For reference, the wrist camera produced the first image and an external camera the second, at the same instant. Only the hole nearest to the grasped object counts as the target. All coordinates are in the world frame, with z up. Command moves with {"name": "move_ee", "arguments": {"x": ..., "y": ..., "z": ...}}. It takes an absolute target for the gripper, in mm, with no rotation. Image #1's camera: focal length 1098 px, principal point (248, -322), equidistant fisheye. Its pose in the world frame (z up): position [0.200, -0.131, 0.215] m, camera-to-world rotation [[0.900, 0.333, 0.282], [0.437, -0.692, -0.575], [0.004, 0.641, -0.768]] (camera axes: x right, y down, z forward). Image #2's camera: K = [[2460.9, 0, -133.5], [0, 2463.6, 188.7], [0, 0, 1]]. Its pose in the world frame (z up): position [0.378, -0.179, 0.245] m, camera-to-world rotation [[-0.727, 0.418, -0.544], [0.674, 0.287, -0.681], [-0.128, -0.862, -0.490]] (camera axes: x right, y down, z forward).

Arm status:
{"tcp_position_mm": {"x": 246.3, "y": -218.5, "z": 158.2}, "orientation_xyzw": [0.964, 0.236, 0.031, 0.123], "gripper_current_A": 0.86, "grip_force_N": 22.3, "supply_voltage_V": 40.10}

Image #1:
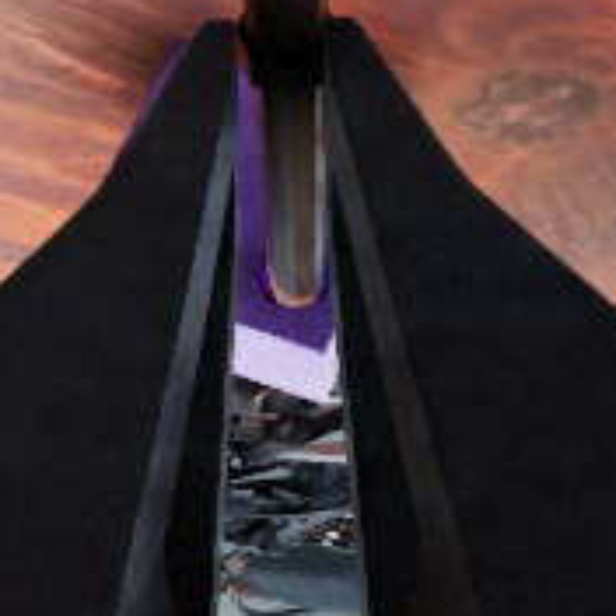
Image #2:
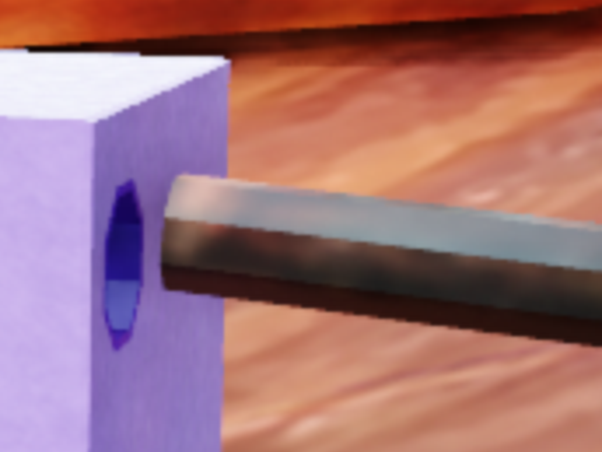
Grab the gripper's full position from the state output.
{"x": 246.3, "y": -218.5, "z": 158.2}
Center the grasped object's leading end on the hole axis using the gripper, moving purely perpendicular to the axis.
{"name": "move_ee", "arguments": {"x": 246.1, "y": -218.6, "z": 155.3}}
